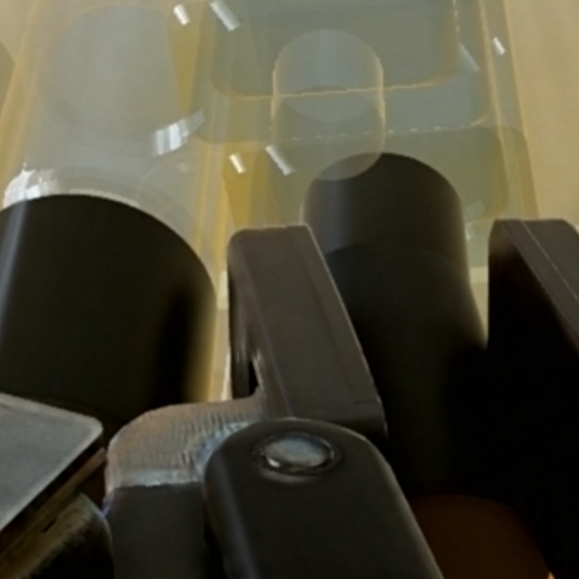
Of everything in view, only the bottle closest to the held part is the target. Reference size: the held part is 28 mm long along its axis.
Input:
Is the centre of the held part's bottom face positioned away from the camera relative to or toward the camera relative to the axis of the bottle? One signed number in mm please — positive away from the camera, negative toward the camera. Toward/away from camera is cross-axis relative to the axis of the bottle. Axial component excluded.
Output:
-3
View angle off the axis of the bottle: 34 degrees
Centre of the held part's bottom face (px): (371, 318)
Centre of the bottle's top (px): (327, 133)
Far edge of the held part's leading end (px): (369, 391)
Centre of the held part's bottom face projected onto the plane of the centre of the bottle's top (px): (367, 115)
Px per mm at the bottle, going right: 9.3
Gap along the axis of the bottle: 33 mm
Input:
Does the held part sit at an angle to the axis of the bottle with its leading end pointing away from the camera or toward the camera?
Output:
Toward
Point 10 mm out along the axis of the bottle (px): (326, 188)
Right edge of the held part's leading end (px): (475, 310)
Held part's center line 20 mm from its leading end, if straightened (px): (375, 477)
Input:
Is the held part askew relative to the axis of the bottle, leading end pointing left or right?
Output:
Left
